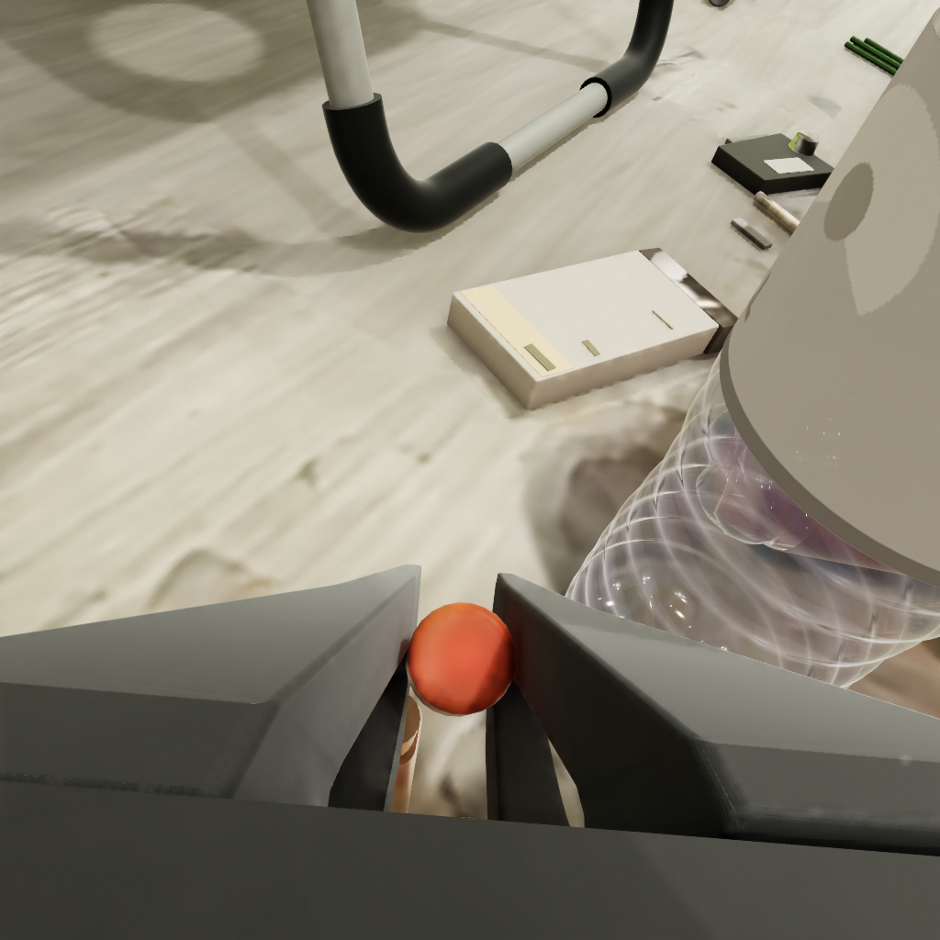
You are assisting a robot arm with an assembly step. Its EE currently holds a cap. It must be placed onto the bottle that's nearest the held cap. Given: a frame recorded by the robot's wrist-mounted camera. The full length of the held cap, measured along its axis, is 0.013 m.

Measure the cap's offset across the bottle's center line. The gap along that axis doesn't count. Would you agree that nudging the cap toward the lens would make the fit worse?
Yes

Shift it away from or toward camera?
Away

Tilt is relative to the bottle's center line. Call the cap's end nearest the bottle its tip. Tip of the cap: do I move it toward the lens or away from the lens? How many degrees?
Toward the lens, 18°

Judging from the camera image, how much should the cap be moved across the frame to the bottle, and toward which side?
6.0 mm toward the left

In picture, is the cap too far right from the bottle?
Yes

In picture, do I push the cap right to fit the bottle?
No
